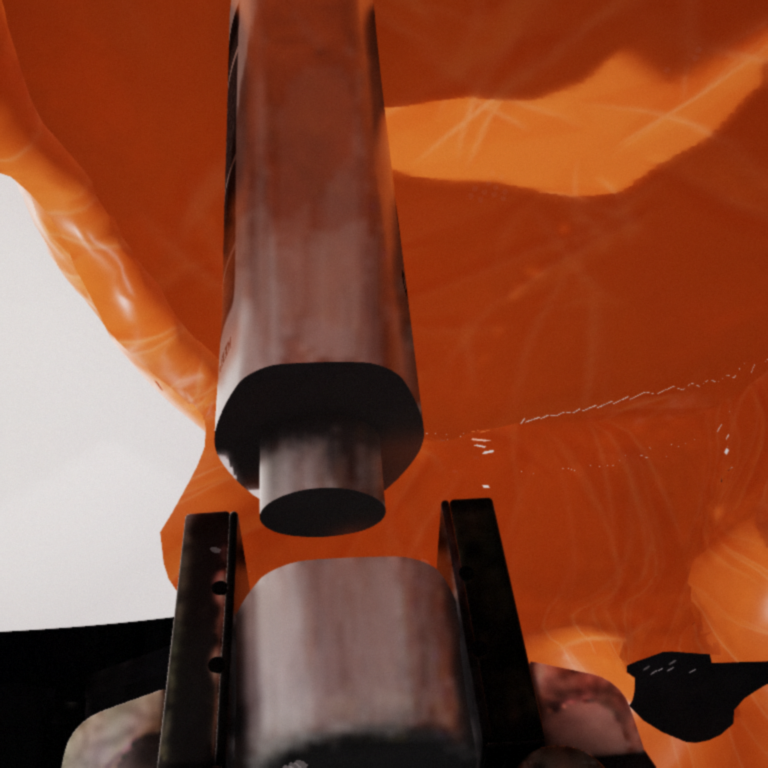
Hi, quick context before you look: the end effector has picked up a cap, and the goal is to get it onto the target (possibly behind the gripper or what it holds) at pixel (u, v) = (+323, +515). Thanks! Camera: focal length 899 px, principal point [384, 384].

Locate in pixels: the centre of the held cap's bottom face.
[346, 633]
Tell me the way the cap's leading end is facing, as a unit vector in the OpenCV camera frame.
[-0.08, -0.79, 0.61]
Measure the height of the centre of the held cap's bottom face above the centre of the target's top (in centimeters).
1.6 cm
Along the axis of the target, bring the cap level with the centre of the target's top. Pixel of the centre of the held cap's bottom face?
[340, 521]
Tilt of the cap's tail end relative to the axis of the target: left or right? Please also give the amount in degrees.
Right, 1°
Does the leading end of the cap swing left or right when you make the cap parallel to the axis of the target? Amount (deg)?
Right, 1°
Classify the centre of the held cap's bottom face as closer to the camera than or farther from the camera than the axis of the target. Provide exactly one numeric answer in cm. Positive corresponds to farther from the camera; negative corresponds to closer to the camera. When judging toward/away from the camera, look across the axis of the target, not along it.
+0.3
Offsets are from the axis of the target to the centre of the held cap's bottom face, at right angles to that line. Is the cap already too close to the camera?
No
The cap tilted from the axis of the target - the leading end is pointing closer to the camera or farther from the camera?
Farther
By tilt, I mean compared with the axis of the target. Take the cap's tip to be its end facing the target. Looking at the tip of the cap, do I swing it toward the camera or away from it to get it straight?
Toward
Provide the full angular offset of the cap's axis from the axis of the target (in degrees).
7°
